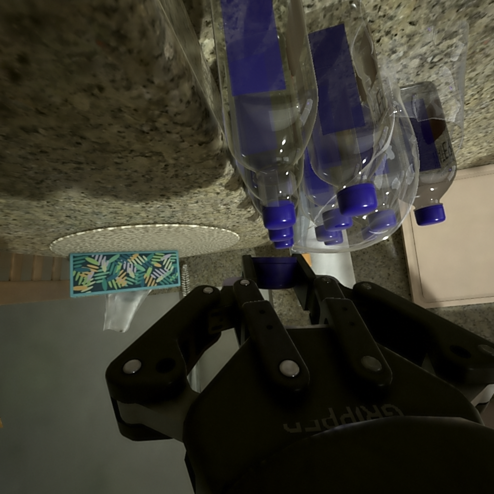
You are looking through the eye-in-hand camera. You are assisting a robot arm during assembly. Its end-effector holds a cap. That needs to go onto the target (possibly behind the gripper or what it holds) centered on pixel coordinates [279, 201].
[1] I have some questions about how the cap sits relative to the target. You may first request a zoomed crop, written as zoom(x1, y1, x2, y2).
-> zoom(180, 140, 340, 300)
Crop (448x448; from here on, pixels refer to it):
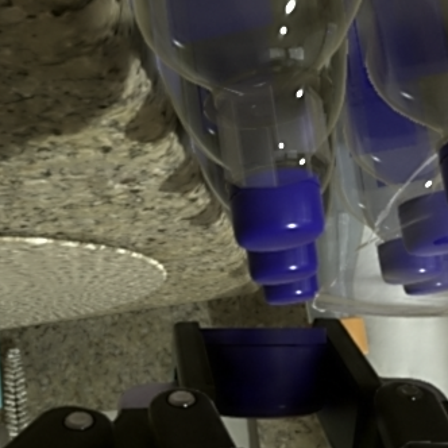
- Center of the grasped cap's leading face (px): (260, 327)
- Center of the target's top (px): (277, 170)
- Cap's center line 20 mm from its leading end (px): (261, 412)
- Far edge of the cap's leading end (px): (263, 327)
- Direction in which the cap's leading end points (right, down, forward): [0.00, -1.00, 0.04]
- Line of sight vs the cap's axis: 90°
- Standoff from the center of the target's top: 36.9 mm
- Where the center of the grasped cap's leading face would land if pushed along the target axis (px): (240, 179)
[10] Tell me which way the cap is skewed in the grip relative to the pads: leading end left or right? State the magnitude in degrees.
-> 0°
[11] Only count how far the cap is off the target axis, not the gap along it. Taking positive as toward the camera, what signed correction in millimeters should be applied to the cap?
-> +1.9 mm
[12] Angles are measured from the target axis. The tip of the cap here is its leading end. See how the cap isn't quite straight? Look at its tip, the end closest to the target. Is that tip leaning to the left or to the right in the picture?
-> Right
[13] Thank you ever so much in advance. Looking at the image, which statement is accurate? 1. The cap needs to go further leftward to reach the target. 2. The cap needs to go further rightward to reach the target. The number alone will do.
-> 2
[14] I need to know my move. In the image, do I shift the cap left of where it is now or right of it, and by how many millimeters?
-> Right of it, 9.2 mm
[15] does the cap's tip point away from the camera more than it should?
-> no
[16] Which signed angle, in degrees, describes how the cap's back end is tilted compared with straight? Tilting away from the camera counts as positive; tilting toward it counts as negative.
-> +5°
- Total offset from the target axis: 9.4 mm
